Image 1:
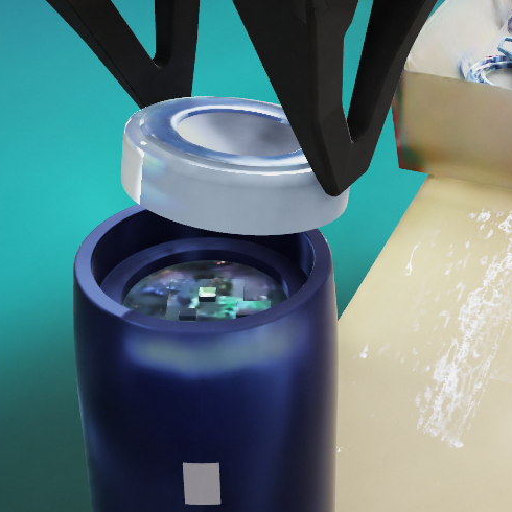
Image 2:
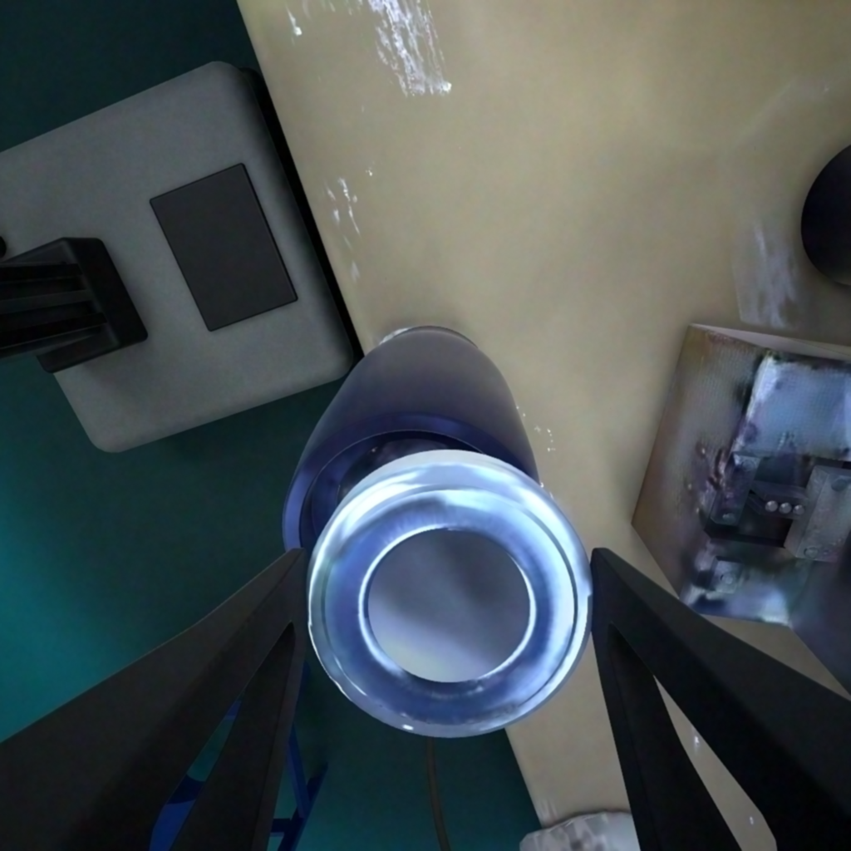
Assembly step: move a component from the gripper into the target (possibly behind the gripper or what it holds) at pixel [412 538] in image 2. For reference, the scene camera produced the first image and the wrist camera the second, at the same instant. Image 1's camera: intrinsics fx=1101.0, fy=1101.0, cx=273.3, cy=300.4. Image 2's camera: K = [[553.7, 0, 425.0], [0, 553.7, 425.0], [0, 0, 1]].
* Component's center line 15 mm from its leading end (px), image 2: (448, 609)

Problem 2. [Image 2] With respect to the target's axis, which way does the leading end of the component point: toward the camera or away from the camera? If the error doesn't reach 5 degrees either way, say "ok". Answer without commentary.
Away

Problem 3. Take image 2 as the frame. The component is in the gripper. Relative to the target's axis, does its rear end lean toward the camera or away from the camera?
Toward
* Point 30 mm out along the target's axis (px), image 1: (199, 159)
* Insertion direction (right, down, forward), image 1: [0.00, 0.81, 0.58]
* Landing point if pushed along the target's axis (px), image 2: (447, 527)
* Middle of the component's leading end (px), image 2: (447, 578)
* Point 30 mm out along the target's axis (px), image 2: (405, 606)
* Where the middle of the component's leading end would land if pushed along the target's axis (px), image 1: (236, 262)
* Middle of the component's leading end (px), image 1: (235, 185)
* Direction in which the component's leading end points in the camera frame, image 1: [-0.12, 0.87, 0.47]

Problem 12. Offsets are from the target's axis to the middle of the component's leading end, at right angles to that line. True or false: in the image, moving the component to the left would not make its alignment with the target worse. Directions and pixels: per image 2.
True

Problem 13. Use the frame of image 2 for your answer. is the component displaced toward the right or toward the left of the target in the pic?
toward the right

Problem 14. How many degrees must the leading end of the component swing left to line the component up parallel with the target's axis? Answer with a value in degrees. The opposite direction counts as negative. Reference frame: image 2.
0

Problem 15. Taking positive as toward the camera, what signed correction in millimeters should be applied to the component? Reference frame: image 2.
-4.0 mm

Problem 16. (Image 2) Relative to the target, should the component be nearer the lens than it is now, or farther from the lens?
Farther
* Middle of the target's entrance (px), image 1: (203, 255)
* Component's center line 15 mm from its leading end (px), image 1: (241, 131)
